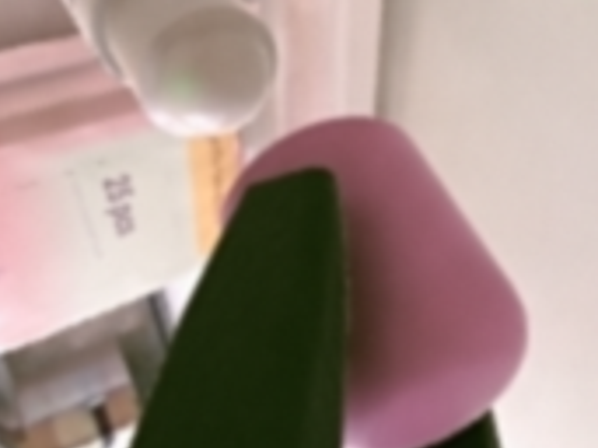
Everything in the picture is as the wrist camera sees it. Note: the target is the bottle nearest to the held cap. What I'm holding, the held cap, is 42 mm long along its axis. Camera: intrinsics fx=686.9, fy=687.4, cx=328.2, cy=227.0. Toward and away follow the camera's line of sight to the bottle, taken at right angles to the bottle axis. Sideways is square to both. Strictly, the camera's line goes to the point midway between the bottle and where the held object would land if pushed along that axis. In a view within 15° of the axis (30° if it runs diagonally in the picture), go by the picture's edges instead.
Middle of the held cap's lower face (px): [323, 202]
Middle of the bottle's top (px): [232, 105]
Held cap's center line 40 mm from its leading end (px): [431, 403]
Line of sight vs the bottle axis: 40.2°
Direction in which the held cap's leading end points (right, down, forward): [-0.37, -0.70, 0.61]
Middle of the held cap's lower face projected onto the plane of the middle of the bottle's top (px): [250, 103]
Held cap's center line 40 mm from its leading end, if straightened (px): [461, 386]
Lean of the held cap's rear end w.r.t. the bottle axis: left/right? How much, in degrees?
Left, 6.6°
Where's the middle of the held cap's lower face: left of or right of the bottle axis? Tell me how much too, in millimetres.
Right, 3.1 mm
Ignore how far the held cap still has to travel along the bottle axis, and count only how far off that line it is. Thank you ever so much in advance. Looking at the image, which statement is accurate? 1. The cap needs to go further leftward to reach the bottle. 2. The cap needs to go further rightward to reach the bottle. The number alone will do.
1
